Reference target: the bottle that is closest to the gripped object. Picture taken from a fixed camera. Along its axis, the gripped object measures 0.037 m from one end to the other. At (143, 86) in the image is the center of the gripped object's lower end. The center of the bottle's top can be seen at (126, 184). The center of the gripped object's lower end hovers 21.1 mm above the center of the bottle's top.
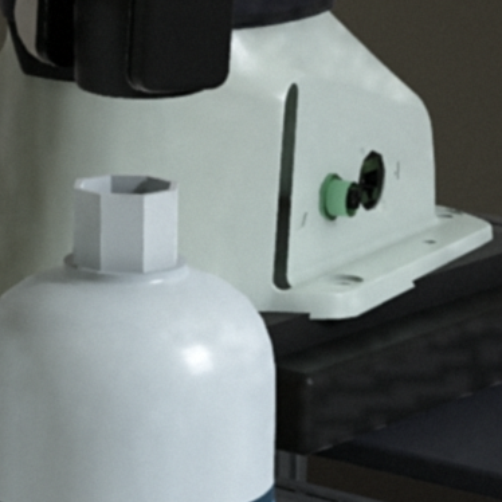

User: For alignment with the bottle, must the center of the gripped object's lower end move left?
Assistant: Yes
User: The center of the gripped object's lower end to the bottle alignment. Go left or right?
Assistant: Left
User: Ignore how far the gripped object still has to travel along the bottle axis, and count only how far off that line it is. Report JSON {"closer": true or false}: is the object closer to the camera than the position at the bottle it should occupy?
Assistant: {"closer": true}
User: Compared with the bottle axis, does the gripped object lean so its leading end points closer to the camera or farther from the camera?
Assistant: Farther
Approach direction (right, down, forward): [-0.02, 0.96, 0.27]
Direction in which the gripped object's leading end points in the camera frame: [-0.01, 0.95, 0.30]
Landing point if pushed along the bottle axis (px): (142, 188)
